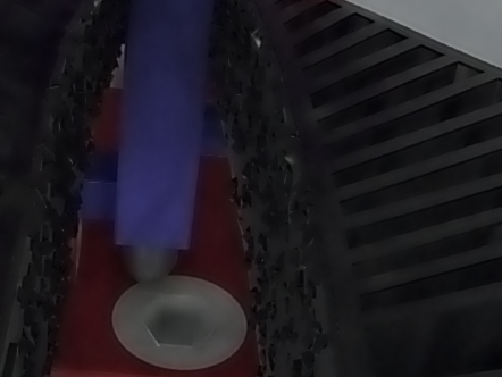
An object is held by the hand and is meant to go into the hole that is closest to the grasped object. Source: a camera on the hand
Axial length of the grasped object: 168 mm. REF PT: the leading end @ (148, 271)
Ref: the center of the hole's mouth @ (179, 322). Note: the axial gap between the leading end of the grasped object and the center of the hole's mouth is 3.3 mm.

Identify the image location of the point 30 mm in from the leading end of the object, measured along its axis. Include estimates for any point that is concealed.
(166, 62)
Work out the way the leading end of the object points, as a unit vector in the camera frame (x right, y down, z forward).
[-0.06, 0.68, 0.73]
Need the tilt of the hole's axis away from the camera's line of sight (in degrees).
46°
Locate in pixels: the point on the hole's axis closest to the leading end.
(181, 301)
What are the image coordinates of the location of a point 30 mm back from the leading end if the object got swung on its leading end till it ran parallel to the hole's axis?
(167, 45)
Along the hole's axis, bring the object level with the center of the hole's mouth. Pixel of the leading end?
(146, 293)
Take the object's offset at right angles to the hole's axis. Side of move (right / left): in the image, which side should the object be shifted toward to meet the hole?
Right
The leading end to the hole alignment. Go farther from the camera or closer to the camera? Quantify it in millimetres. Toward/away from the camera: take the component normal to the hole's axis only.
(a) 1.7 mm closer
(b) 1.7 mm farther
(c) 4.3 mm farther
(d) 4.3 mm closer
d
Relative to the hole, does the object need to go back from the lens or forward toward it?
Forward toward the lens, 4.3 mm.
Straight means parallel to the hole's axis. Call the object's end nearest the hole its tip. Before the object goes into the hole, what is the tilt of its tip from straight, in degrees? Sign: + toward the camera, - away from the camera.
-5°
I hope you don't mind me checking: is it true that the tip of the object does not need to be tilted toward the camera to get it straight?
No
